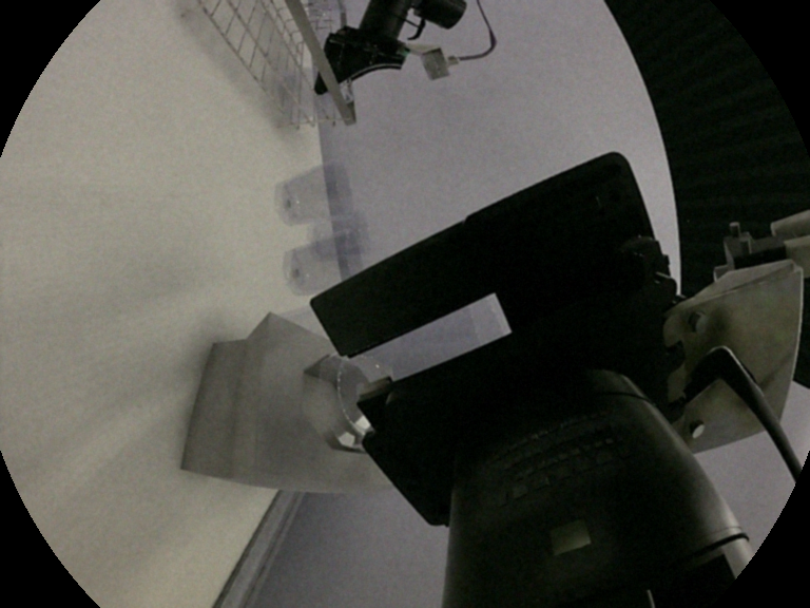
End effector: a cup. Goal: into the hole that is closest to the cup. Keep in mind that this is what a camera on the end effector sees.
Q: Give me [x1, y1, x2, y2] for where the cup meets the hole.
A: [200, 290, 430, 520]
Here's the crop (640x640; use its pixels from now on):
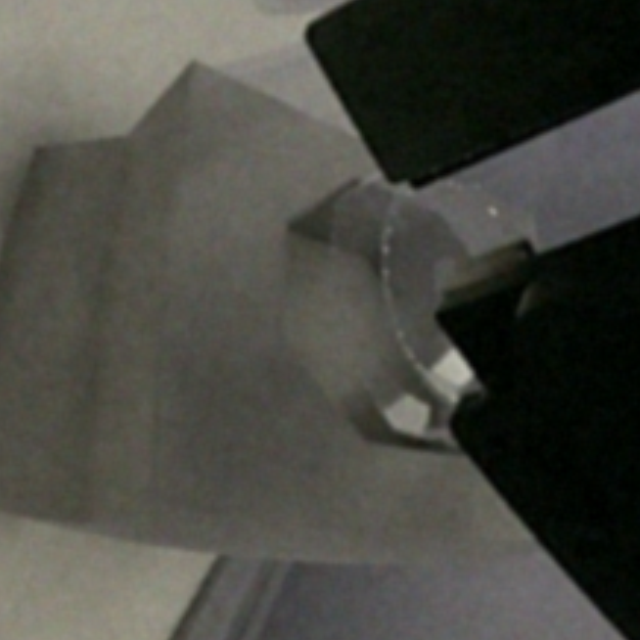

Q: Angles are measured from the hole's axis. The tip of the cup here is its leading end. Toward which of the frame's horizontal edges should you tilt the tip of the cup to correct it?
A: Toward the bottom edge

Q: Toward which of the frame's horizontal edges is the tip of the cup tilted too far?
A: Toward the top edge

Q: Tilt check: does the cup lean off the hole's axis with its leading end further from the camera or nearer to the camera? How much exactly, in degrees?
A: 4 degrees nearer

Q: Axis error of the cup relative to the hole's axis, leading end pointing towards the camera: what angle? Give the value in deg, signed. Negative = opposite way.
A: 4

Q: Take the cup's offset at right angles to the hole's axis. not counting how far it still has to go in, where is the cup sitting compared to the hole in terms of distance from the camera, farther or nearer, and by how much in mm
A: nearer, 14.8 mm

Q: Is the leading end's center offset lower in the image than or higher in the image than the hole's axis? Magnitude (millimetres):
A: 0.9 mm lower
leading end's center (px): (433, 303)
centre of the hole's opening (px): (405, 313)
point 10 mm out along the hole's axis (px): (431, 299)
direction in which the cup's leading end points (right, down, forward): [-0.84, 0.38, 0.37]
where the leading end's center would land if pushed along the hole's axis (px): (369, 337)
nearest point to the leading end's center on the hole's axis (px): (468, 279)
